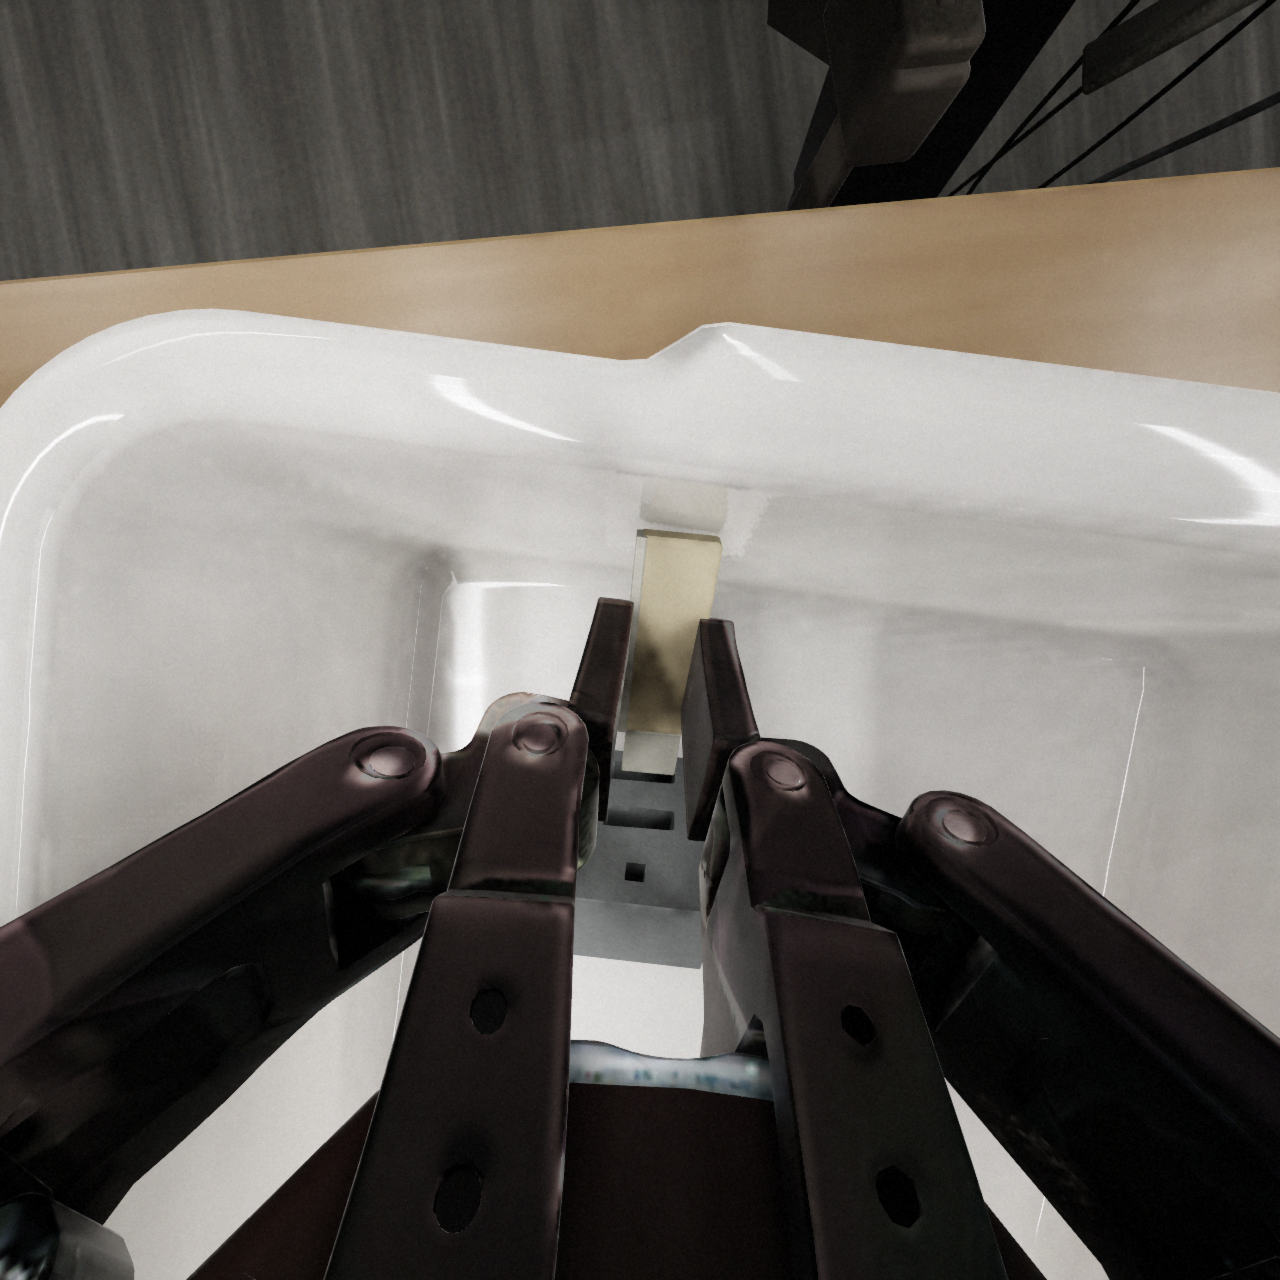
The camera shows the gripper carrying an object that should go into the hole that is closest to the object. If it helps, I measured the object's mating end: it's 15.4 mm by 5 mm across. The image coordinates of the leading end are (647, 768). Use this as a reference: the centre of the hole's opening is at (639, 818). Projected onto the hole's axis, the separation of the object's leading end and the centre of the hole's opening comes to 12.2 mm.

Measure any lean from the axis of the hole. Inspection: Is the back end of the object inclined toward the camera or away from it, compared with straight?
The back end is inclined 3° away from the camera.

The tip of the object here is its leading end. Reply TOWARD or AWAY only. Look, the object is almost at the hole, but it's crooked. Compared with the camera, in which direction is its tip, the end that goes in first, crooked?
TOWARD

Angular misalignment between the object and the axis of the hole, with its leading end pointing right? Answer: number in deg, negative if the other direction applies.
1

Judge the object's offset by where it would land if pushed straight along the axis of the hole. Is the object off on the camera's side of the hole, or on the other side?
the other side

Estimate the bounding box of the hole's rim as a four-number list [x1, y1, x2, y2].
[603, 804, 674, 830]

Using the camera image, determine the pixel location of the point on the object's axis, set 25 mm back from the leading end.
(660, 678)

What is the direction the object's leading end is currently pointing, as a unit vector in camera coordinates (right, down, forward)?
[-0.09, 0.86, 0.50]

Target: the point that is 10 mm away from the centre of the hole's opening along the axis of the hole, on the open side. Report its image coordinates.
(643, 788)

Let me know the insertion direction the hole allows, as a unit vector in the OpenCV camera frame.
[-0.10, 0.83, 0.55]

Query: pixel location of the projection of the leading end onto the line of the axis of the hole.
(644, 781)

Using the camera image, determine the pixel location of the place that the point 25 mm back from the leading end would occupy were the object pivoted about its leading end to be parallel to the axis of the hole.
(661, 682)

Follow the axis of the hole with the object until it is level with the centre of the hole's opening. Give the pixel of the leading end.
(642, 804)
